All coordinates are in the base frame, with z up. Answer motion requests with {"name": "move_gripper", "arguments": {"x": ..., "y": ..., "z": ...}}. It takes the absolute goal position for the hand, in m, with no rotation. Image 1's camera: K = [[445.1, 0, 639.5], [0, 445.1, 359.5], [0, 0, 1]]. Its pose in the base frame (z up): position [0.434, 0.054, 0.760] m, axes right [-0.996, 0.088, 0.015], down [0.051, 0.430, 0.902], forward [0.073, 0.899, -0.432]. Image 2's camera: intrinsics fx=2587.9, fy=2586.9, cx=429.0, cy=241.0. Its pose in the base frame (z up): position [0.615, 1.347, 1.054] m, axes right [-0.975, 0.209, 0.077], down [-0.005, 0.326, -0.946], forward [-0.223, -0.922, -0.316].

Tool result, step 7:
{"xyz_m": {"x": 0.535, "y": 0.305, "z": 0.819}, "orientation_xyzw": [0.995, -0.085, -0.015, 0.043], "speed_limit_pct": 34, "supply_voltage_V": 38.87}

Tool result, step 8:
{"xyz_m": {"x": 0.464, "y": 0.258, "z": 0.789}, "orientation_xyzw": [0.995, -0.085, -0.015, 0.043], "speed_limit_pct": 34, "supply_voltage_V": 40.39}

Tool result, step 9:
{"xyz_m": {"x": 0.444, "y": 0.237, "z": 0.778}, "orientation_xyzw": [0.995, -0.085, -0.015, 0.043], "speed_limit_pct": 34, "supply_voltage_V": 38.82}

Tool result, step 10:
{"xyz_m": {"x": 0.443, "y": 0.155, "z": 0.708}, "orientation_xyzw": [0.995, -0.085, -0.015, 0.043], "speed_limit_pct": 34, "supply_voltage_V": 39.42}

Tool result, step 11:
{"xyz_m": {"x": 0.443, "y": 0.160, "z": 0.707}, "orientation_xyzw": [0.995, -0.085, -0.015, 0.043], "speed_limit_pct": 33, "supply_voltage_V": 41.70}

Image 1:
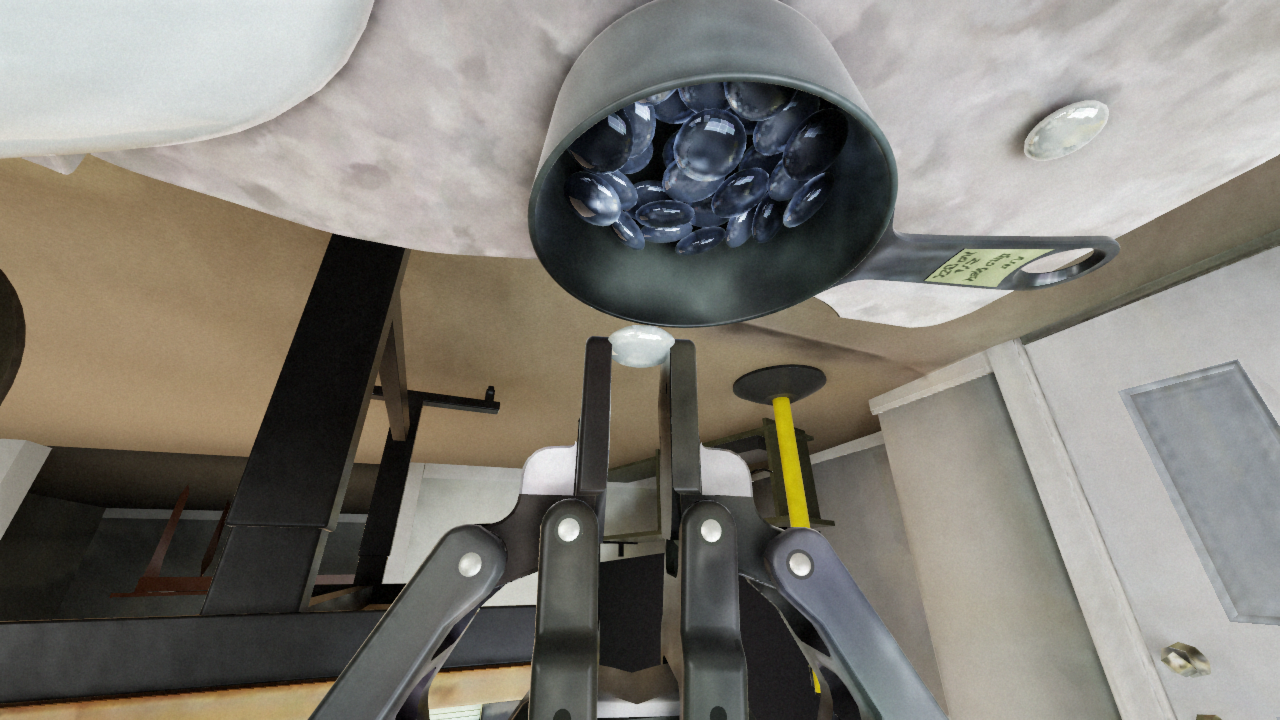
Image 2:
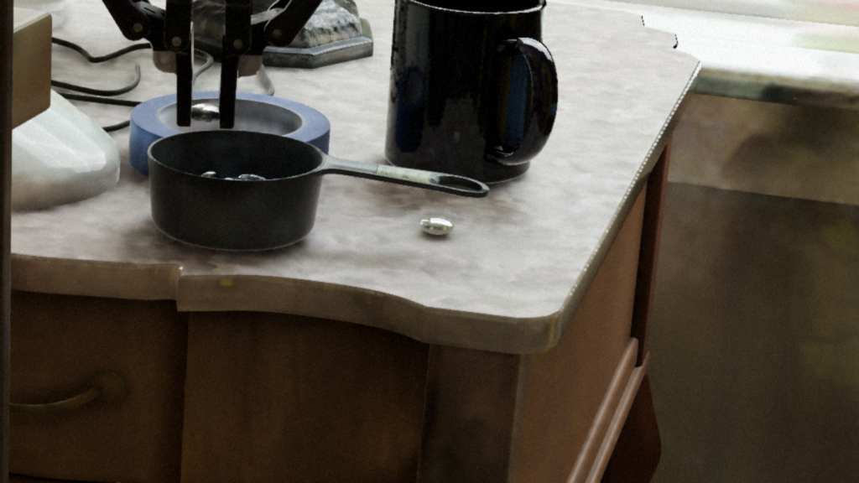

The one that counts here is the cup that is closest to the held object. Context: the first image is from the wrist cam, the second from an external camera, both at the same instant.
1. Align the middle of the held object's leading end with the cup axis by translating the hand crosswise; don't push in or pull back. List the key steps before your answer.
Now at {"x": 0.443, "y": 0.160, "z": 0.707}
Move by {"x": -0.017, "y": -0.009, "z": 0.000}
x: 0.443 - 0.017 = 0.426
y: 0.160 - 0.009 = 0.151
z: 0.707 + 0.000 = 0.707
Answer: {"name": "move_gripper", "arguments": {"x": 0.426, "y": 0.151, "z": 0.707}}

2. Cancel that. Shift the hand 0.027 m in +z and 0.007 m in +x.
{"name": "move_gripper", "arguments": {"x": 0.450, "y": 0.160, "z": 0.734}}

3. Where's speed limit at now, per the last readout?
33%

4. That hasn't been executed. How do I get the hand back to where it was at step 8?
{"name": "move_gripper", "arguments": {"x": 0.464, "y": 0.258, "z": 0.789}}
